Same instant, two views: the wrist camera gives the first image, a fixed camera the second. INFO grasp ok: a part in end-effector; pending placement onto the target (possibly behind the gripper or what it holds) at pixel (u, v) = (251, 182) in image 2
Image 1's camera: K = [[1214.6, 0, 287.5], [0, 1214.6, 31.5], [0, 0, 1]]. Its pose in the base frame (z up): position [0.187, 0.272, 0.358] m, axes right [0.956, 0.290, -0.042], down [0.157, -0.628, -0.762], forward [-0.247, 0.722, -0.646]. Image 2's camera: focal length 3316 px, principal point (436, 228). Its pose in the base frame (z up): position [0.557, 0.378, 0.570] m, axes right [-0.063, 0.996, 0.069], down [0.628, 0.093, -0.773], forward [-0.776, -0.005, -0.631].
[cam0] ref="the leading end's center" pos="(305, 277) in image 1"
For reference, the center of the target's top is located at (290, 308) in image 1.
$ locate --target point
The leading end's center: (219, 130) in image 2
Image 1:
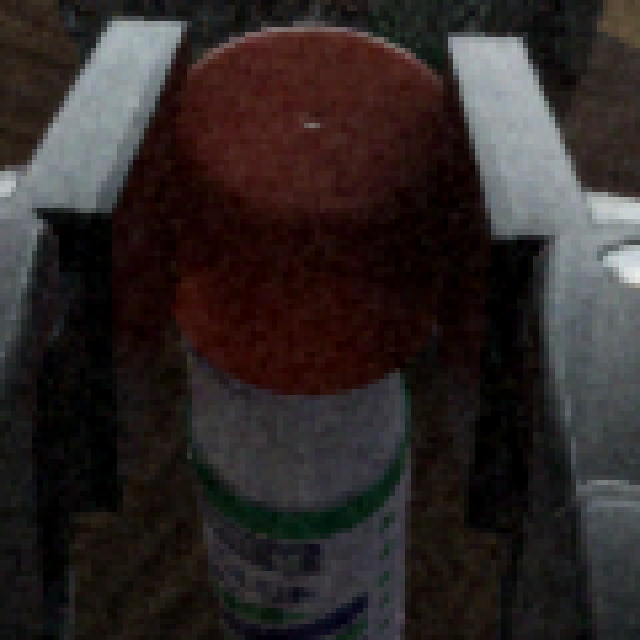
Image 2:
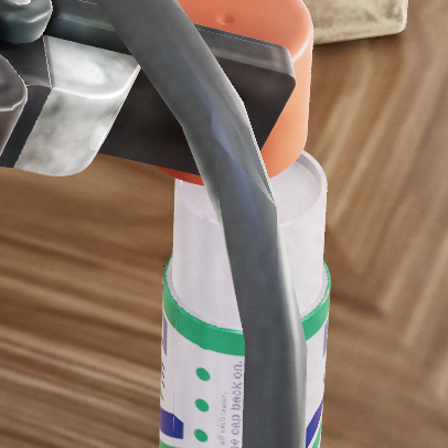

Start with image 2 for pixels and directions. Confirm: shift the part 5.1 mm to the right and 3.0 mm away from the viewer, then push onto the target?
Not yet. Swing the part's rear end 3.4° away from the viewer, pivoting on its leading end. Then make that move, and push it straight on.
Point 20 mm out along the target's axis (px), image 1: (282, 178)
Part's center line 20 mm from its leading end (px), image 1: (312, 128)
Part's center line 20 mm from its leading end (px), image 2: (225, 26)
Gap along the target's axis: 12.2 mm
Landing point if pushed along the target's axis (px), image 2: (217, 193)
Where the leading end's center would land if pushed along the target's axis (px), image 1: (309, 352)

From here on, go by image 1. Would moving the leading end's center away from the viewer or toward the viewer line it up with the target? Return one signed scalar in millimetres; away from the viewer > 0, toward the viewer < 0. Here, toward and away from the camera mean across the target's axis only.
+5.7

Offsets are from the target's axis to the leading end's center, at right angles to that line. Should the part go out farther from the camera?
Yes

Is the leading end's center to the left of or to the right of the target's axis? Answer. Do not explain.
Right

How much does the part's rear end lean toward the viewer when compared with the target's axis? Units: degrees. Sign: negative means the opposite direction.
+0.1
